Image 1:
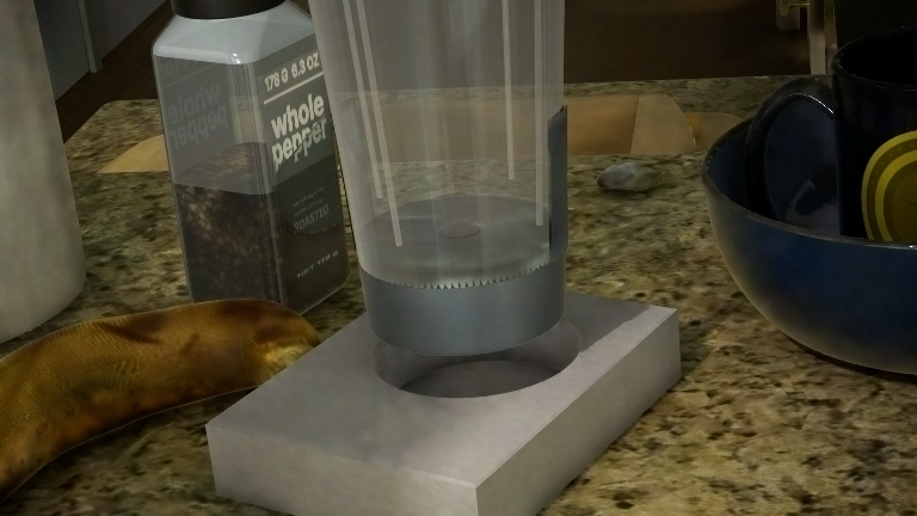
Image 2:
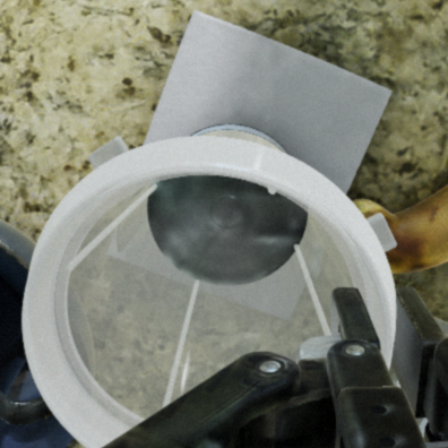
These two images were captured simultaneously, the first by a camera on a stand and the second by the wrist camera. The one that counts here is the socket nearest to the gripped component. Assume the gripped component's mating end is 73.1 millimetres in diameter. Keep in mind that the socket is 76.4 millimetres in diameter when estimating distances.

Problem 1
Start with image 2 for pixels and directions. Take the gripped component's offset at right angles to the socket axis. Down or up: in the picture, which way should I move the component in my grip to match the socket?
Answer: down
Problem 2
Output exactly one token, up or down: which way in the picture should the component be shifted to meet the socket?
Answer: down
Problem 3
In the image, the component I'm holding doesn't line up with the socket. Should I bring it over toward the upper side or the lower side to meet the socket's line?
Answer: lower
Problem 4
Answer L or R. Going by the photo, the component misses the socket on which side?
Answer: R
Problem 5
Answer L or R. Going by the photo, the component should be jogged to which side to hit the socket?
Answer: L
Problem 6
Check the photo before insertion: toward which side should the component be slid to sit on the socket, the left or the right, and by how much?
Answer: The left, 1 mm
